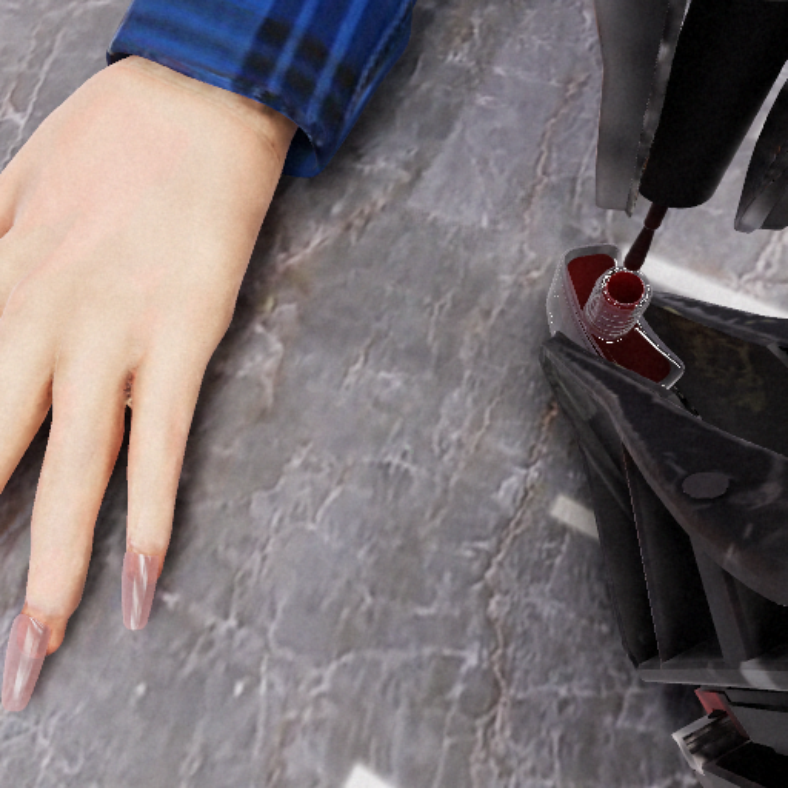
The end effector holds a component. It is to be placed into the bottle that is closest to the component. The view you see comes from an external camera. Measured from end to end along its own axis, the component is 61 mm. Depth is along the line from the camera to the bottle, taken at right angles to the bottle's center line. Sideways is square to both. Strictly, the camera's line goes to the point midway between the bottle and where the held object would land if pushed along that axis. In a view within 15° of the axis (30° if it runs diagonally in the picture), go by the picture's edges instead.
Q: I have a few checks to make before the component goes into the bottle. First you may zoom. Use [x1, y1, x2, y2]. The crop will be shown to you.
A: [540, 180, 710, 350]
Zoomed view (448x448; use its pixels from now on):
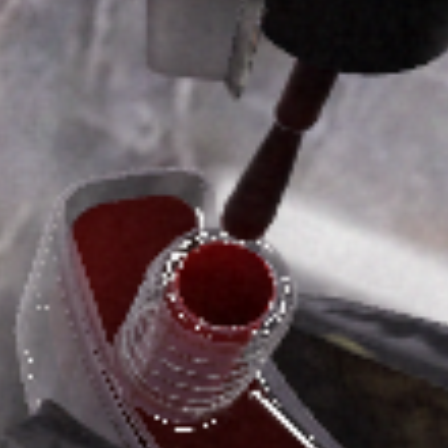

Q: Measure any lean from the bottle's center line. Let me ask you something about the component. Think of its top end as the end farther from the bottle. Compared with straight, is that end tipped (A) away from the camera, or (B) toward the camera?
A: A

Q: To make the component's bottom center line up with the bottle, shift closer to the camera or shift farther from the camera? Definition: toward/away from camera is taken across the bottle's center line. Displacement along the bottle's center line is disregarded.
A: closer

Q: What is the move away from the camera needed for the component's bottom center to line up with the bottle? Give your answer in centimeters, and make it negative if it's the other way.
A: -0.5
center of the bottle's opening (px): (225, 284)
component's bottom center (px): (241, 228)
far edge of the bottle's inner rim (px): (243, 246)
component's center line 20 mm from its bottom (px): (324, 44)
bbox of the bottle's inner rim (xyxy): [177, 243, 273, 326]
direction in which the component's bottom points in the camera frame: [0.04, 0.46, 0.89]
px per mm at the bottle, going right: 13.0
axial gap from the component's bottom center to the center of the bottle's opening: 0.1 cm
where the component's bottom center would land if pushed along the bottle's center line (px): (238, 234)
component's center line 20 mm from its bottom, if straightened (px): (310, 85)
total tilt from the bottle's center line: 11°
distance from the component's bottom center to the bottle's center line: 0.5 cm
